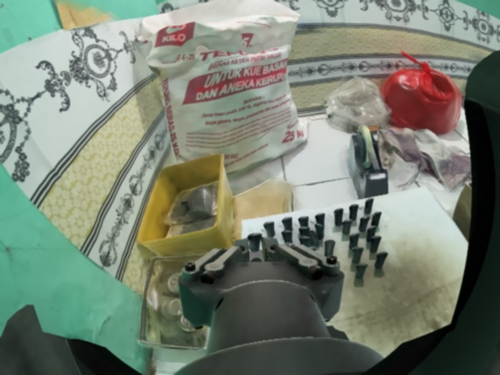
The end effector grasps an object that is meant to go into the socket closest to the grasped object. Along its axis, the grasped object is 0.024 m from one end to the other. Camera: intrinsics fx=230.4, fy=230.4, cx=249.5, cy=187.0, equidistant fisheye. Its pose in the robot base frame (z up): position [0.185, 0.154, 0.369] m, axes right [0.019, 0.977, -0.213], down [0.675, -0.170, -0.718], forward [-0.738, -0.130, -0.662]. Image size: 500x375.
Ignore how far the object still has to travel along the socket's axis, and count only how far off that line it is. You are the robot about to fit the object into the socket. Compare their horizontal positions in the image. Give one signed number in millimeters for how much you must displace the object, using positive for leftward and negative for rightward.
+4.3 mm

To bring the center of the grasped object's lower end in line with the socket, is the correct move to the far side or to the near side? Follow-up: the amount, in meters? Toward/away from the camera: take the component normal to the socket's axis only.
0.0054 m to the near side

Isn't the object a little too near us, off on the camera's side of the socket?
No

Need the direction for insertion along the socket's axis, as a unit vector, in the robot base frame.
[0.00, 0.00, -1.00]

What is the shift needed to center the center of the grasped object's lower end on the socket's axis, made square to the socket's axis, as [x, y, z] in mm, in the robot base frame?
[6.4, -2.6, 0.0]

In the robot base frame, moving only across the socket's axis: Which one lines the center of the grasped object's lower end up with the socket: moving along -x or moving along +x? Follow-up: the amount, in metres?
0.0064 m +x

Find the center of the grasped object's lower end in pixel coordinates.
[254, 247]

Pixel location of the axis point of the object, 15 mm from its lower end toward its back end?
[254, 239]

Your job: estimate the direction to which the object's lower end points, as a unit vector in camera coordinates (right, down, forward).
[0.00, 0.74, 0.68]

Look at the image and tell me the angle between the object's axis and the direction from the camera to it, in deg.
32.3

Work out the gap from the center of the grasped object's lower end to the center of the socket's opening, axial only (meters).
0.0206

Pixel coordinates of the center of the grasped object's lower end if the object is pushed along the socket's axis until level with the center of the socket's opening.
[258, 257]

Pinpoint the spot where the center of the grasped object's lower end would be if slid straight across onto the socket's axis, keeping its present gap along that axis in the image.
[252, 253]
